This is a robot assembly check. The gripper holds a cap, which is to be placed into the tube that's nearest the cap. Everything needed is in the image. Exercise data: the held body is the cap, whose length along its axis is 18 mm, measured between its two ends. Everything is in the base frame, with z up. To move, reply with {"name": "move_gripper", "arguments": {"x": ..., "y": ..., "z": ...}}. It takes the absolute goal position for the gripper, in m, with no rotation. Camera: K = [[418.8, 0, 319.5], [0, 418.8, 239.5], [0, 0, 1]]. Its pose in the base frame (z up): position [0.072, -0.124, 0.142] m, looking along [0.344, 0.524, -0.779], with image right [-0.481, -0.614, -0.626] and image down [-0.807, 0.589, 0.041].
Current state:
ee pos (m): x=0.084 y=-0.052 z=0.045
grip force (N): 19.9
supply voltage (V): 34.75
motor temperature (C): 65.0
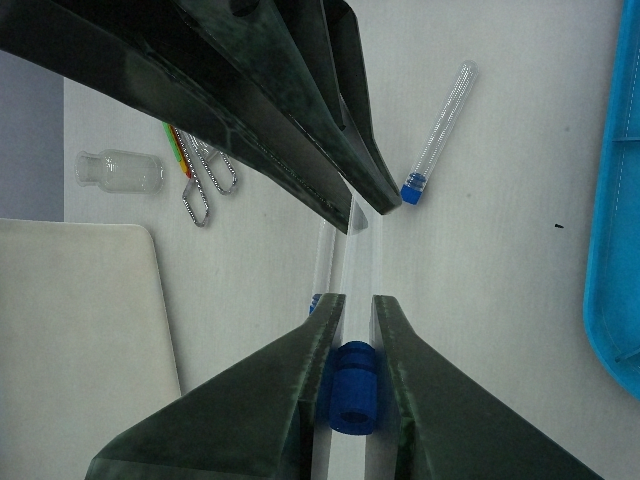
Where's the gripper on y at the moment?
-0.052
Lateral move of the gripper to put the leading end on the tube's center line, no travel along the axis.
{"name": "move_gripper", "arguments": {"x": 0.084, "y": -0.052, "z": 0.045}}
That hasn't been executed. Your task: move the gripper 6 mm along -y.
{"name": "move_gripper", "arguments": {"x": 0.084, "y": -0.058, "z": 0.045}}
